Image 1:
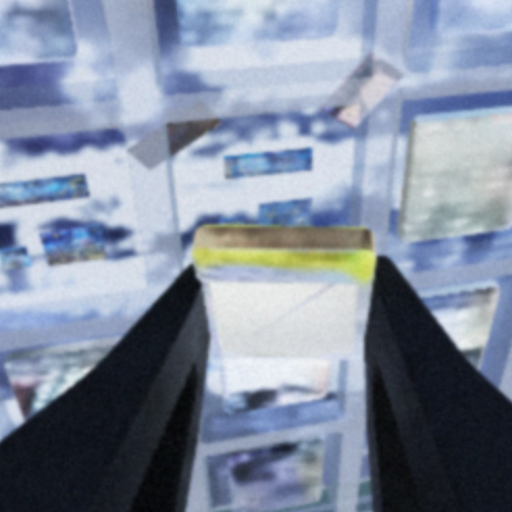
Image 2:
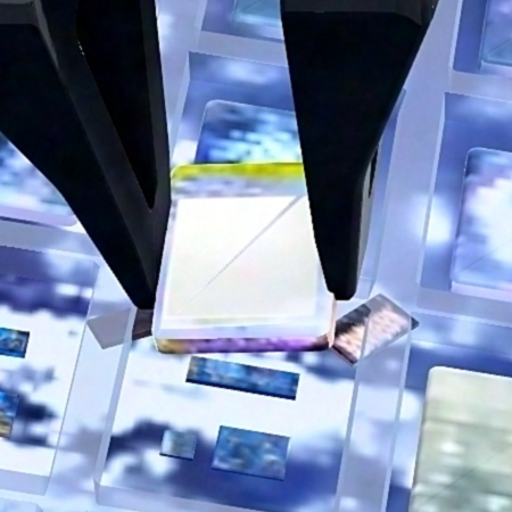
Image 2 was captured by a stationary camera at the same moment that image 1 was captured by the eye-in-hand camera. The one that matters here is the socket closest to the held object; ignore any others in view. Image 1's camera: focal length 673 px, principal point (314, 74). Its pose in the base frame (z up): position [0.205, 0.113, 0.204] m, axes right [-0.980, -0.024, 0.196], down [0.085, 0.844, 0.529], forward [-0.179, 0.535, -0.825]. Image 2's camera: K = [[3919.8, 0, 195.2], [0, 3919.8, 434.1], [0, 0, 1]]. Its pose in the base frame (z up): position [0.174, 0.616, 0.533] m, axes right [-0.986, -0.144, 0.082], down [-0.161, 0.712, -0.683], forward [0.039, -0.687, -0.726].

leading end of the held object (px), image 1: (288, 282)
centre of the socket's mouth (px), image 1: (269, 211)
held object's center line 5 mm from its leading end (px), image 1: (286, 311)
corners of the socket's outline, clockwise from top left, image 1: (160, 123), (370, 103), (355, 281), (182, 305)
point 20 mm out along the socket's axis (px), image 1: (286, 295)
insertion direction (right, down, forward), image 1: [-0.20, -0.53, 0.83]
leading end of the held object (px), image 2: (253, 267)
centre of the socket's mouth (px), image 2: (235, 392)
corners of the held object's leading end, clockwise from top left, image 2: (175, 183), (348, 179), (333, 354), (155, 357)
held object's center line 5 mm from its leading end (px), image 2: (248, 246)
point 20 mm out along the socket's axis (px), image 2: (247, 298)
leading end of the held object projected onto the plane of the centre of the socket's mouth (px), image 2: (239, 368)
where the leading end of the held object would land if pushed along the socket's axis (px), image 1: (269, 192)

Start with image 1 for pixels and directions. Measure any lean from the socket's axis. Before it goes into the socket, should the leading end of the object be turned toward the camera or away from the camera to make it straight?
away

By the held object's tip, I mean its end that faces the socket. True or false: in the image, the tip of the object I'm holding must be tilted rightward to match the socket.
False

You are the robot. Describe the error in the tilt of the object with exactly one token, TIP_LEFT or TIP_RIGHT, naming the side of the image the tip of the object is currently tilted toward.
TIP_RIGHT

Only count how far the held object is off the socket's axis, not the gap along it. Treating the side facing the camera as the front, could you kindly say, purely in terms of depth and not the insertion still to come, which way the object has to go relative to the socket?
Toward the back

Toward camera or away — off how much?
4.9 mm toward the camera.

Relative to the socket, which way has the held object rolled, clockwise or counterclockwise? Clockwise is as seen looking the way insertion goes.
counterclockwise

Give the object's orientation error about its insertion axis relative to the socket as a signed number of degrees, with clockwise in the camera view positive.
-3°

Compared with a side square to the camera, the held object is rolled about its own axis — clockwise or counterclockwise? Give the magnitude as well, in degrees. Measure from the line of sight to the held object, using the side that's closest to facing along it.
4° counterclockwise

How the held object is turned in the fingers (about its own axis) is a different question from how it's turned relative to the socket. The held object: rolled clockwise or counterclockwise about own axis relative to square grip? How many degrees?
3° counterclockwise
